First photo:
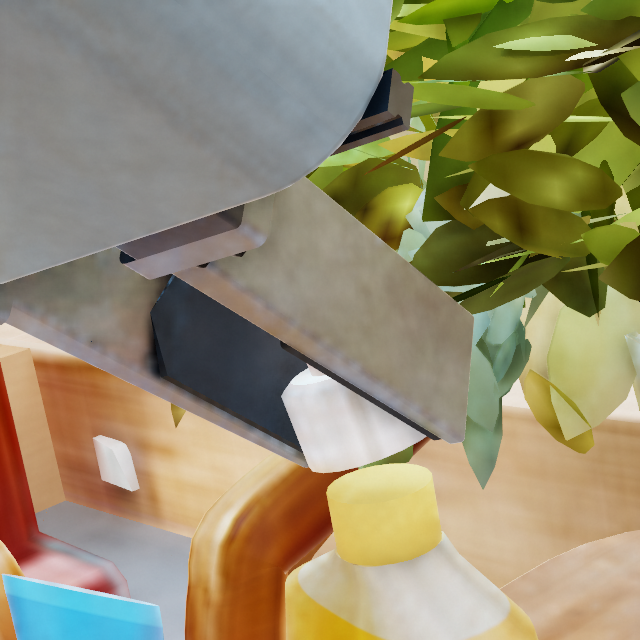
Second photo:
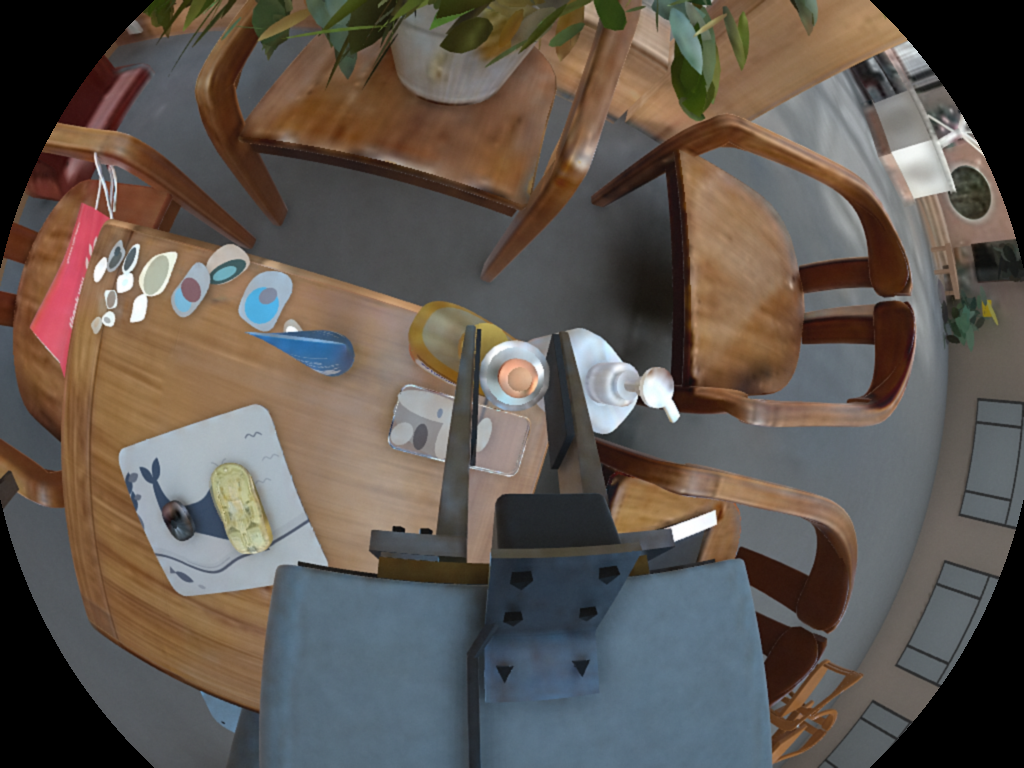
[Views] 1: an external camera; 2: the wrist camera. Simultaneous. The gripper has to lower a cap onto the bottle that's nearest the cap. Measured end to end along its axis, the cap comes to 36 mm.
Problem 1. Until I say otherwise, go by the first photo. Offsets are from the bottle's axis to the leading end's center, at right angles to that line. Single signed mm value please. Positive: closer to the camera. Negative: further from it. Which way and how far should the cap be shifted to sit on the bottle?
-17
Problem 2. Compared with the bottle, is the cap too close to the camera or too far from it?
Too close
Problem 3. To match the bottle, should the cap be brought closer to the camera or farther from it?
Farther
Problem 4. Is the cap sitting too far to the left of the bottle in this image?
No
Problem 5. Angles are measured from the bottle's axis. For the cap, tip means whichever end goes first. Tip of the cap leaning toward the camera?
Yes
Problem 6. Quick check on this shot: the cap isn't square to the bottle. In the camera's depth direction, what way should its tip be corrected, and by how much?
Away from the camera, 4°
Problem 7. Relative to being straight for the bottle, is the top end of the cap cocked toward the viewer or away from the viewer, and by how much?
Away from the viewer, 4°
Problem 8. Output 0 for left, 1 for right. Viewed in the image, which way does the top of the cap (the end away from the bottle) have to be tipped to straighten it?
1
